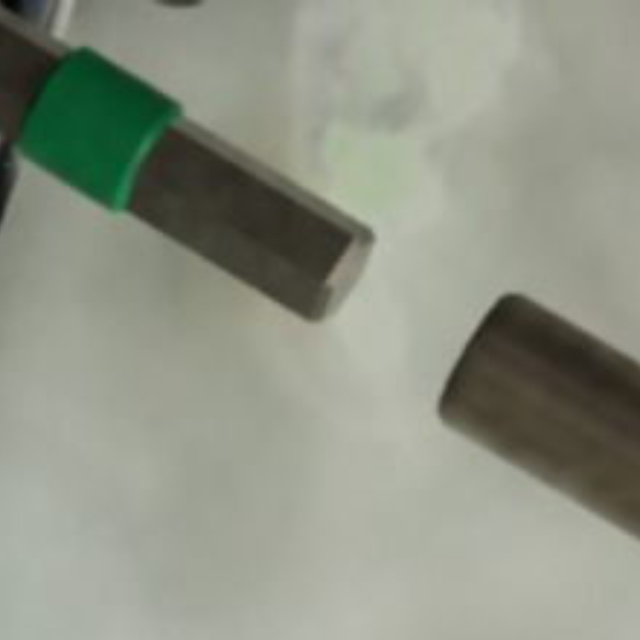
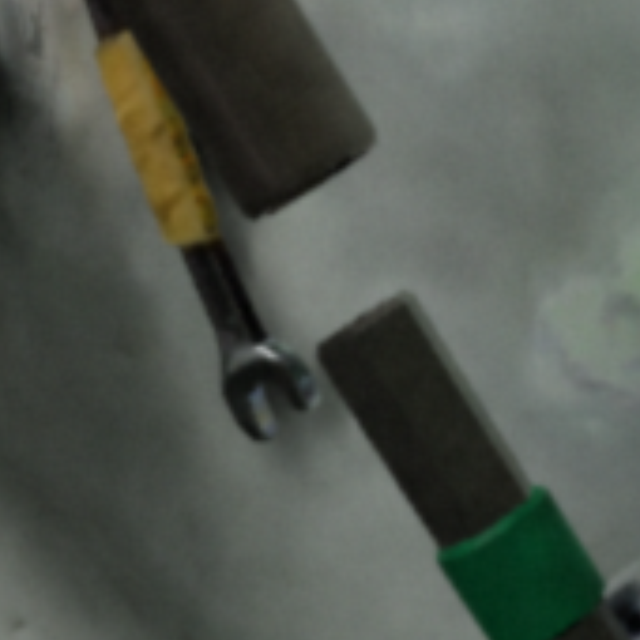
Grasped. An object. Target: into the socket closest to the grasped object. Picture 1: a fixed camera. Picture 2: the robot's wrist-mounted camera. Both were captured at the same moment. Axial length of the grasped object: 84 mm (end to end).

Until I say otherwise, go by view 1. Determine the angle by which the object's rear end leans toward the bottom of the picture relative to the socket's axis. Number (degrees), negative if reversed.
-1
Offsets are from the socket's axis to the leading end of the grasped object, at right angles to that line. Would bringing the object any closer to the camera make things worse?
Yes
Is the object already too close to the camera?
Yes
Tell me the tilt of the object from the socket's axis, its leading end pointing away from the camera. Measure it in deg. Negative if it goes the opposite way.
0
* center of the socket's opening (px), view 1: (473, 354)
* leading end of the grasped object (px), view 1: (348, 280)
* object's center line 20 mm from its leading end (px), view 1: (137, 152)
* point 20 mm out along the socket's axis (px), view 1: (262, 231)
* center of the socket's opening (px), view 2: (316, 181)
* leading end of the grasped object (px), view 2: (360, 316)
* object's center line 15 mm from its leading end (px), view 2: (463, 480)
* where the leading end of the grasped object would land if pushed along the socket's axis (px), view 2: (284, 197)
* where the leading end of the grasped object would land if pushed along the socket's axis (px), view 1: (464, 348)
